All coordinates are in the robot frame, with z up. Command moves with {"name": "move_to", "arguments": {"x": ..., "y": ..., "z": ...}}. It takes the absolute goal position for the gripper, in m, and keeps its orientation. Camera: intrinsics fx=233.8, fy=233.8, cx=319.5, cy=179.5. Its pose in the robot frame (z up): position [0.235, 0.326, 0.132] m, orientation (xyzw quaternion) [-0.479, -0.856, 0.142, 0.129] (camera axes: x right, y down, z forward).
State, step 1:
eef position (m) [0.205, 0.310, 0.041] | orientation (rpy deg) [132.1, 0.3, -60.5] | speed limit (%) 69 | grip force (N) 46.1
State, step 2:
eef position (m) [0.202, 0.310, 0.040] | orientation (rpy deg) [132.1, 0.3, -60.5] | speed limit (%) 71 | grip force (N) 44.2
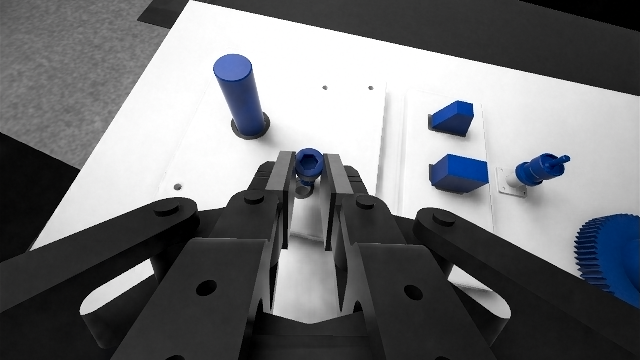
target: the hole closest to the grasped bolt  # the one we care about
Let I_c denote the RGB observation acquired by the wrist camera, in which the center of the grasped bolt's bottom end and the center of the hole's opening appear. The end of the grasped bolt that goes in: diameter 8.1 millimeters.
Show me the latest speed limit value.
71%

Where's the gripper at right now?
[0.202, 0.310, 0.040]

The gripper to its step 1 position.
{"name": "move_to", "arguments": {"x": 0.205, "y": 0.310, "z": 0.041}}
